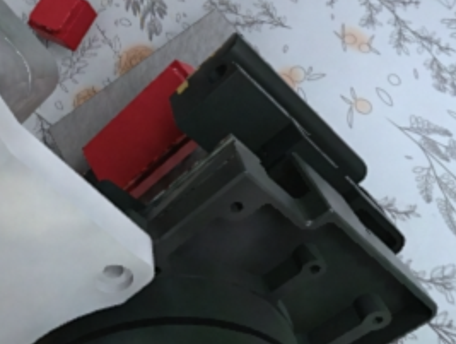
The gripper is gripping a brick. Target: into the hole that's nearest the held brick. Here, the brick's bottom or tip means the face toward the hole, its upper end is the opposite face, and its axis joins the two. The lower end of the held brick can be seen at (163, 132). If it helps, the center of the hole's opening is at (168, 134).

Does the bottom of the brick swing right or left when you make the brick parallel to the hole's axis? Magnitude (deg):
left, 14°

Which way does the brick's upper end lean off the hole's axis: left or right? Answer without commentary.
left

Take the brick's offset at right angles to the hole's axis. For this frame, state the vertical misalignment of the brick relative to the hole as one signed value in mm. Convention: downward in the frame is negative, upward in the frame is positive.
-2 mm

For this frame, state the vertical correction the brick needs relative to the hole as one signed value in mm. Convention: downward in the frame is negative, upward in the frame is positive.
+2 mm

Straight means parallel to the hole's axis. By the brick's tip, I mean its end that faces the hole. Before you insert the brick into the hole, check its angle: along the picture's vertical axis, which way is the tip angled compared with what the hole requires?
Up

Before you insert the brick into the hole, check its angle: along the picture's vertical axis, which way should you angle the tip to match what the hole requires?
Down
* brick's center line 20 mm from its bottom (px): (144, 132)
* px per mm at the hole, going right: 1.9
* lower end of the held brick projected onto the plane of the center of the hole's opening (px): (168, 138)
